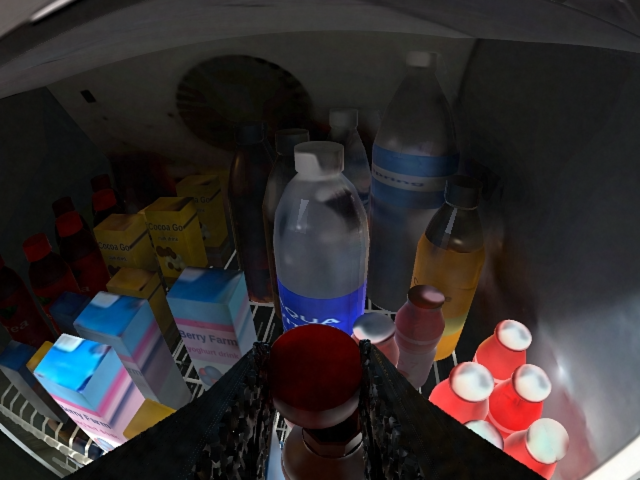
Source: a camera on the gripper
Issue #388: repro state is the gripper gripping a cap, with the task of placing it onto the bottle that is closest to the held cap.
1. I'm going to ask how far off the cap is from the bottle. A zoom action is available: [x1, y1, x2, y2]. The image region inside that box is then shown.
[240, 330, 390, 480]
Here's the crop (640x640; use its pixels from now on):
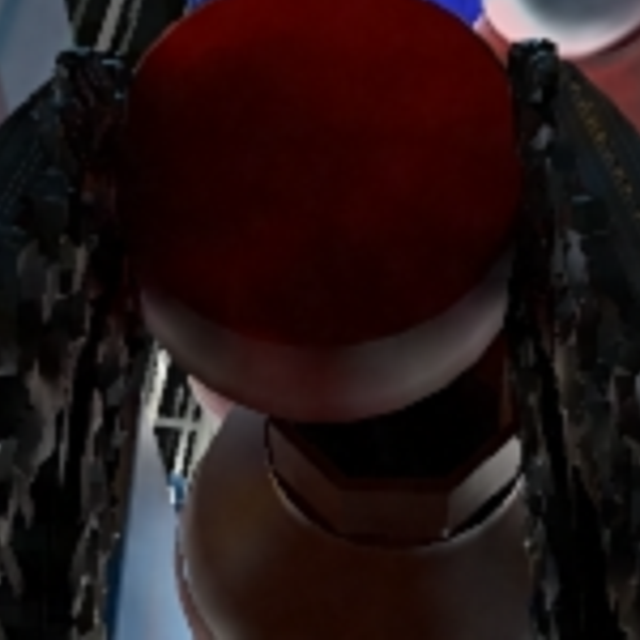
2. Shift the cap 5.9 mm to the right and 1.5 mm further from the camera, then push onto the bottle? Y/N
No. Tilt the cap's upper end 12° further from the camera, pivoting on its leading end. Then make that move, and push it straight on.
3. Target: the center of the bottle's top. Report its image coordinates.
(397, 379)
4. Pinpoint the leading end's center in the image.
(324, 231)
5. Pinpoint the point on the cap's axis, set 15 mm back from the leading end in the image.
(319, 148)
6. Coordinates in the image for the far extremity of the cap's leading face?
(325, 58)
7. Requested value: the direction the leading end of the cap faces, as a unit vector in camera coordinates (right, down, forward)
[0.01, 0.74, 0.68]
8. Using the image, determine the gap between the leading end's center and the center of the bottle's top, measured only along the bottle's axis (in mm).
27.8 mm
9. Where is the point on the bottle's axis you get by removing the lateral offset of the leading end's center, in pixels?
(401, 214)
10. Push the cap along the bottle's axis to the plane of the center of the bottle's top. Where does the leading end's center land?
(332, 394)
